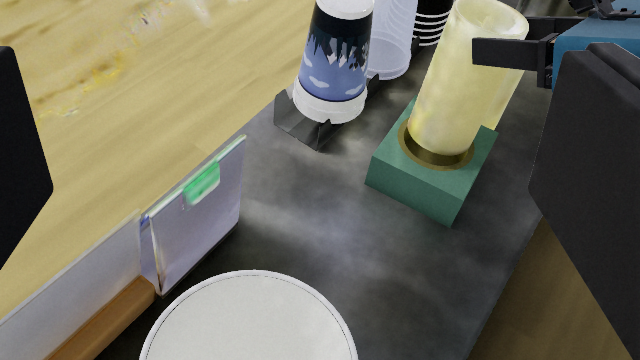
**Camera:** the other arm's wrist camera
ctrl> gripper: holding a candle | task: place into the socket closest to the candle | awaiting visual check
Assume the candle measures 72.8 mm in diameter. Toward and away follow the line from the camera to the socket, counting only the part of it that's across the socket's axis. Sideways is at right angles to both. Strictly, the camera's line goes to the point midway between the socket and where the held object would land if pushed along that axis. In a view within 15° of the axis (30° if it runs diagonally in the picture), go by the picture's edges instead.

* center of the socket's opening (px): (436, 140)
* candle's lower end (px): (438, 133)
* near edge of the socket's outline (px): (427, 162)
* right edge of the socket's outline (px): (467, 152)
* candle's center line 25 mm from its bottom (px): (446, 116)
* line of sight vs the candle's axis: 55°
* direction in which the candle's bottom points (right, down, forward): [-0.19, 0.70, 0.69]
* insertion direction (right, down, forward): [-0.11, 0.62, 0.77]
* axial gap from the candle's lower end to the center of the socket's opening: 13 mm
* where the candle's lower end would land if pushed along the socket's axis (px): (435, 141)
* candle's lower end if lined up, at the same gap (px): (439, 133)
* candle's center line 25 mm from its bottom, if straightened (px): (445, 117)
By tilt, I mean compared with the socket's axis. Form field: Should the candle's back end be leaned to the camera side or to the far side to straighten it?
The back end should be leaned 8° to the camera side.
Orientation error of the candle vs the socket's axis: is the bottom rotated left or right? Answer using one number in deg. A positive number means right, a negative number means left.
-2
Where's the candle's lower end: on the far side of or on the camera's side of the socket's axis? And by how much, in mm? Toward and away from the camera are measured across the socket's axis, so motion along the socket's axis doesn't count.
1 mm to the camera's side
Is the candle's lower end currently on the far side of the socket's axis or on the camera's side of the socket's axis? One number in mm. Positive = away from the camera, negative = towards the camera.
-1
